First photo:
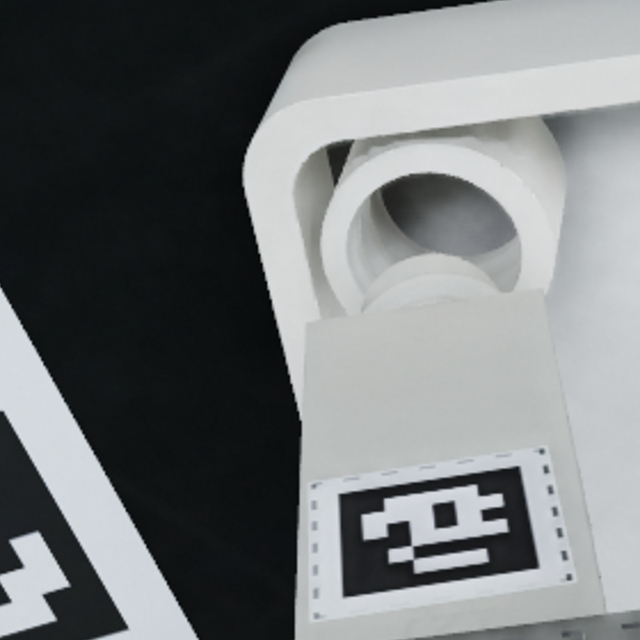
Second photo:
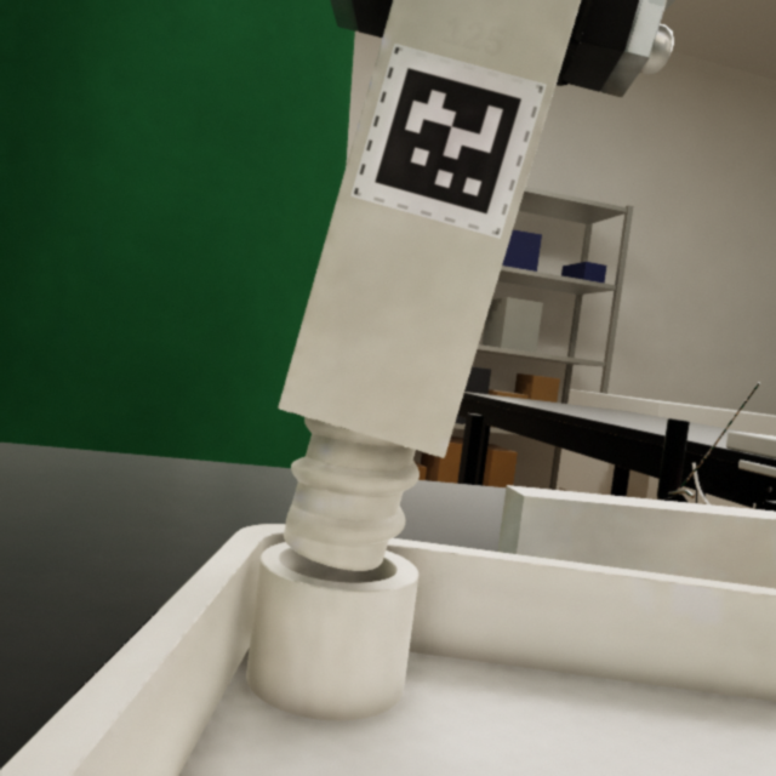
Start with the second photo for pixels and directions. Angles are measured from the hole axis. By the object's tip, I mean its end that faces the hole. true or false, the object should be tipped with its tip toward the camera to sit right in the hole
true

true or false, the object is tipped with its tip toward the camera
false

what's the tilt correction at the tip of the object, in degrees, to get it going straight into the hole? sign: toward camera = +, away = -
+2°

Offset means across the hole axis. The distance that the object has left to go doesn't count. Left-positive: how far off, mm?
2 mm

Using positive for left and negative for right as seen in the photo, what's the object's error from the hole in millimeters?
+2 mm

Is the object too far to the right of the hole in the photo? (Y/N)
N

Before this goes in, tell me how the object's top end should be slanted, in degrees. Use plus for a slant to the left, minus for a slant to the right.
+9°

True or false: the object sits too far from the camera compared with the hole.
False

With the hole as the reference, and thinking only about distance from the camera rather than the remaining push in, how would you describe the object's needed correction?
Further from the camera
